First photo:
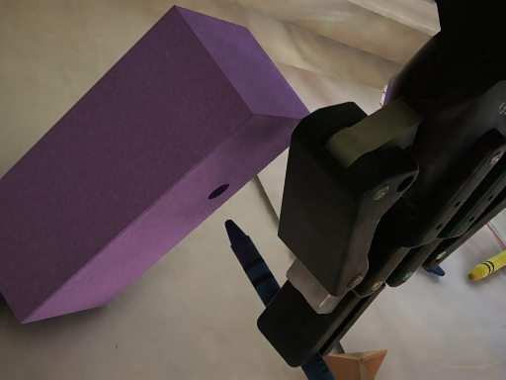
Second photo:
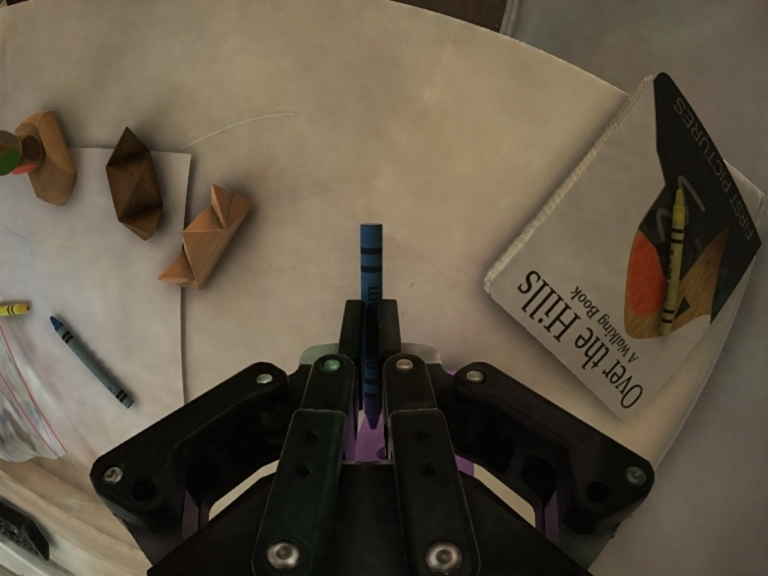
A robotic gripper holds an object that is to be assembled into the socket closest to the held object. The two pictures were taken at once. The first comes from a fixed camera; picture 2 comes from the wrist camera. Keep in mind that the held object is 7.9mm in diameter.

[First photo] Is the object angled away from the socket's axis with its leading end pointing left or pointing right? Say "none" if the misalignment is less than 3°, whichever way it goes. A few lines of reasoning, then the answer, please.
Leading end at [227, 220]
50 mm back along its center line: [298, 340]
If it were straight, that would be at [307, 336]
The difference has a component of 9.6 px left
At about 2.92 px/mm, that's 9.6 / 2.92 = 3.3 mm
Its back end leans asin(3.3 / 50) = 4° that way, so its leading end points right
Answer: right

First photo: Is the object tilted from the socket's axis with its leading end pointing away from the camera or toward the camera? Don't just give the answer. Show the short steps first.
If it were straight, the object would be seen about 76° from end-on
It's seen about 73° from end-on
Its back end leans 76 - 73 = 3° toward the camera, so its leading end points away from the camera
Answer: away

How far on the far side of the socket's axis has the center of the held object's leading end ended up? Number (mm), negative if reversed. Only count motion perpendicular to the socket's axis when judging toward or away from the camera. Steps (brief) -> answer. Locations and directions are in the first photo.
The first photo: leading end at [227, 220], socket at [218, 191]
The second photo: leading end at [373, 428], socket at [386, 453]
Let g be the gap along the axis, d the offset away from the first photo's camera, and s the offset to the right in the first photo
s ≈ -3.3 mm
In the first photo it looks 10.2 mm out along the axis: 0.96 g + 0.27 d = 10.2
In the second photo it looks -4.6 mm across the axis (right is positive): -0.79 d - 0.61 s = -4.6
Solving: g = 8.3 mm, d = 8.4 mm
Answer: 8.4

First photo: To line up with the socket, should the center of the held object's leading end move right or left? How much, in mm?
right, 3.3 mm
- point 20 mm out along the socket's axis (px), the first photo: [250, 237]
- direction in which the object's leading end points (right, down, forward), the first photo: [-0.50, -0.81, 0.31]
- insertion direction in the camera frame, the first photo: [-0.56, -0.79, 0.25]
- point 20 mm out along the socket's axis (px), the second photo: [382, 416]
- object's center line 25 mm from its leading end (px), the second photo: [372, 378]
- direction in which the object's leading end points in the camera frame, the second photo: [0.00, 0.97, 0.26]
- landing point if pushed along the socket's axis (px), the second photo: [375, 443]
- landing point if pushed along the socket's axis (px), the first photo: [214, 202]
